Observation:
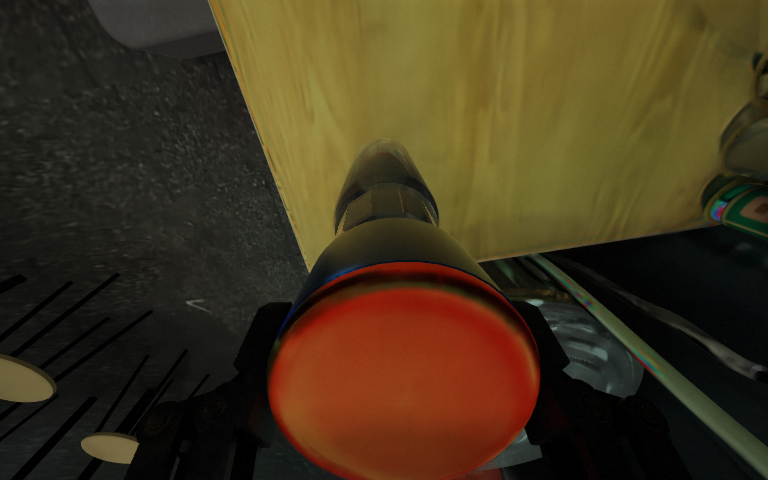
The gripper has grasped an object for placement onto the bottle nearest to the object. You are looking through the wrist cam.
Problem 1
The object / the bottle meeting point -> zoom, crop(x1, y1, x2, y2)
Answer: crop(230, 0, 680, 450)
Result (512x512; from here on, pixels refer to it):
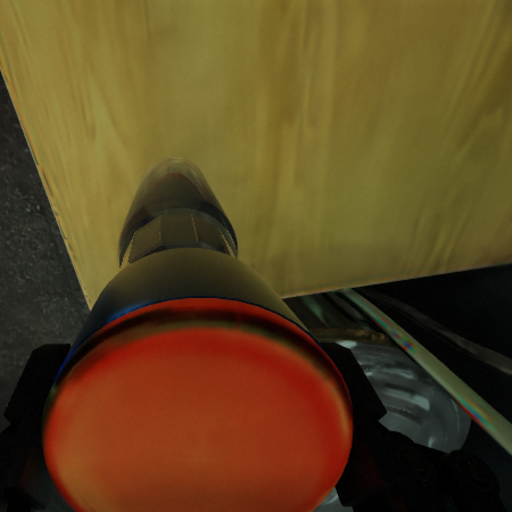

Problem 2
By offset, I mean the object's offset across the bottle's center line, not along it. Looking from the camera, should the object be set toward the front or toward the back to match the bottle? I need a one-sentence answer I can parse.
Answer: It should be set toward the back.

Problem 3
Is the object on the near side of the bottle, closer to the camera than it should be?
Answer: Yes

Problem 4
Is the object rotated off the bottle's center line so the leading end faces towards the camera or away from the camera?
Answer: Away

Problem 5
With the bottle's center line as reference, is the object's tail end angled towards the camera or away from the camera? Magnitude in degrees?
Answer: Towards, 12 deg

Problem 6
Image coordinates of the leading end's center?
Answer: (186, 341)

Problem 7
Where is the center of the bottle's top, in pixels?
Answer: (181, 300)

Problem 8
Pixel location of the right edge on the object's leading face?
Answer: (282, 333)

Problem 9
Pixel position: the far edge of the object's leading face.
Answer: (192, 417)

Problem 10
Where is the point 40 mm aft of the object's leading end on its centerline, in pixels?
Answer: (198, 451)

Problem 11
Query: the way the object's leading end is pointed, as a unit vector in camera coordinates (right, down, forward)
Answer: [-0.02, -0.30, 0.95]

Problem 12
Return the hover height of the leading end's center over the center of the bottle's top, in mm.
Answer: 29.1 mm

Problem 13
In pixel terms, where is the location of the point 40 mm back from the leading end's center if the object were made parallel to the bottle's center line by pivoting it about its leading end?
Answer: (198, 479)

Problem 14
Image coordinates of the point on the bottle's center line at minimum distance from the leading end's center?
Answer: (184, 351)

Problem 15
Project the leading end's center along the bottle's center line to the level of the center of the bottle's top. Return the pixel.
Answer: (182, 291)
